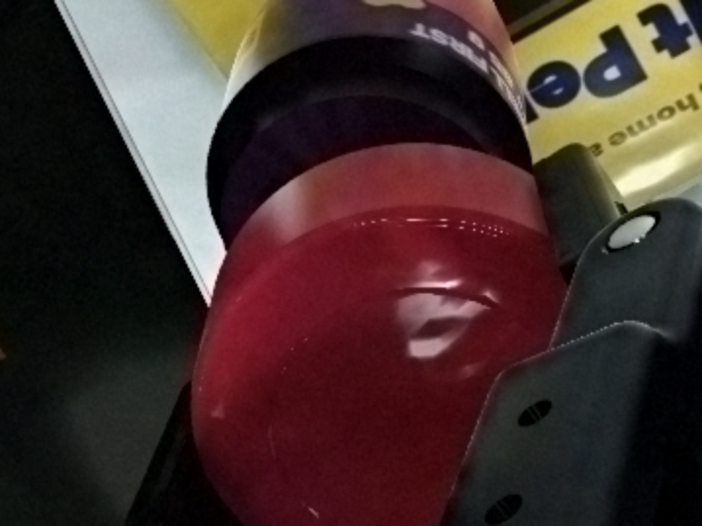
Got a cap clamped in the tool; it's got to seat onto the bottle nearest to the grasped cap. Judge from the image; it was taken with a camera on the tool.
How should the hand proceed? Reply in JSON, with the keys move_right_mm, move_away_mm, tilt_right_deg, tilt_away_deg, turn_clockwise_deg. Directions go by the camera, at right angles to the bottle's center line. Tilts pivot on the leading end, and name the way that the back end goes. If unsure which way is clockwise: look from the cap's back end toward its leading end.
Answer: {"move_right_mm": -6.8, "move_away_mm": 3.1, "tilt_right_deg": -2, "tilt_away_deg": 9, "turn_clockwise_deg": 0}
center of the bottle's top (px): (365, 229)
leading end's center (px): (412, 335)
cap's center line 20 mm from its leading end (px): (419, 422)
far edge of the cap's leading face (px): (403, 503)
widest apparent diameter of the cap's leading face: 407 px
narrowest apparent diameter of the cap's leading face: 359 px
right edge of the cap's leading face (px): (615, 341)
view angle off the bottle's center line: 31°
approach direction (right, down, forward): [0.07, -0.55, 0.83]
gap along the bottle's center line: 29.3 mm
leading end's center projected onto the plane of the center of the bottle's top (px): (414, 212)
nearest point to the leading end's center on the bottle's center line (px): (355, 352)
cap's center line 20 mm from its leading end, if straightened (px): (410, 444)
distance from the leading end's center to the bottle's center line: 7.5 mm
